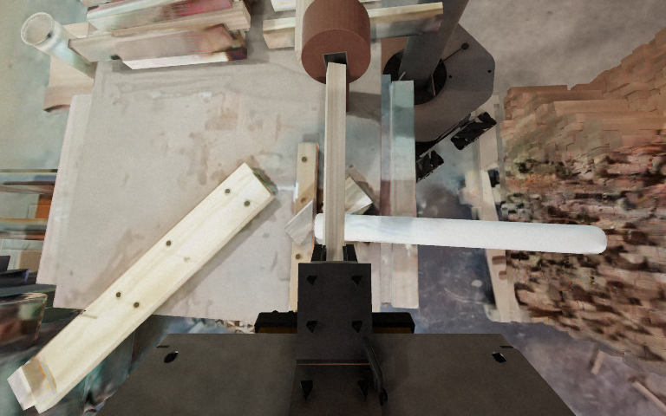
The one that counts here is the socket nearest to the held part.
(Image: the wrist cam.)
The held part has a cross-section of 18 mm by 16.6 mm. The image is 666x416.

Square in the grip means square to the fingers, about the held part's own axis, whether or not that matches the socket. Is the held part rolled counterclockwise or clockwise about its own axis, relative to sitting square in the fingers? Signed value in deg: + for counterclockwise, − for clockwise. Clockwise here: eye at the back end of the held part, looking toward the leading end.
-10

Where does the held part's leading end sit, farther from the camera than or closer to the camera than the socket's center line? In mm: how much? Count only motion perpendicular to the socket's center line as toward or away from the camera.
0 mm

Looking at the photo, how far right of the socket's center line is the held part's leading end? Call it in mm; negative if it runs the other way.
0

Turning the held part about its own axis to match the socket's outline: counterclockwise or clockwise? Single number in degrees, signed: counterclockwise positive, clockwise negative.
18

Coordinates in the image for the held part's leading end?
(335, 69)

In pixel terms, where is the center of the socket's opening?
(335, 61)

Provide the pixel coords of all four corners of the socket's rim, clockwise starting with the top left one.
(323, 54), (345, 52), (347, 68), (327, 70)

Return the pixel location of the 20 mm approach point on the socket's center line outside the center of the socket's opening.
(335, 79)

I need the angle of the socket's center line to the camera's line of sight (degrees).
48°

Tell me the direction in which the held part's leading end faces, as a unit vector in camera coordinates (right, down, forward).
[0.02, -0.99, 0.12]

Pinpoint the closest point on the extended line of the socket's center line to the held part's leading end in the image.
(335, 69)

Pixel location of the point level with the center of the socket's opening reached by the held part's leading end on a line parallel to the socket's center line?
(335, 62)
